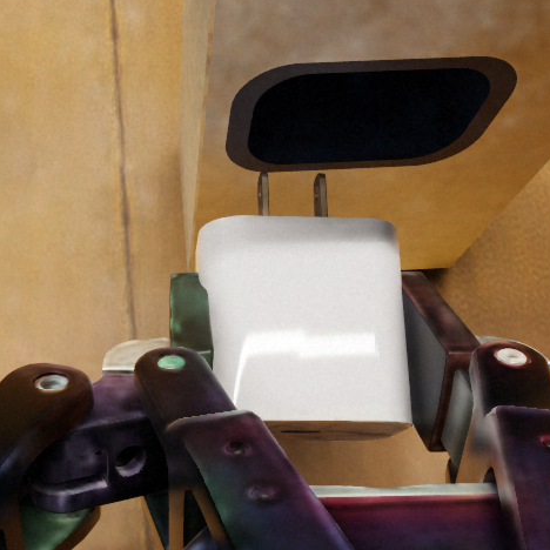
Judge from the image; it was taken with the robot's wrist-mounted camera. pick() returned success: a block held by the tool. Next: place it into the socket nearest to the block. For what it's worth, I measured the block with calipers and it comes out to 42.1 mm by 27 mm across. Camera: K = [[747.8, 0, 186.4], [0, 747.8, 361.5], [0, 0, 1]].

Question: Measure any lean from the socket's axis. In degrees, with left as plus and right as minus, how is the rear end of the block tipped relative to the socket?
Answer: +4°

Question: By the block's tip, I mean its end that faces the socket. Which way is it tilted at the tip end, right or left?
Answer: right

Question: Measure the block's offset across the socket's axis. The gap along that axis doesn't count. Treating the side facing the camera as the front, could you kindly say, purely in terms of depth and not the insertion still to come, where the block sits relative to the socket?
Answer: Behind it

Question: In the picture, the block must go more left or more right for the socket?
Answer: More right

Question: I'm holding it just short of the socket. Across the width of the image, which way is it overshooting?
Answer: To the left.
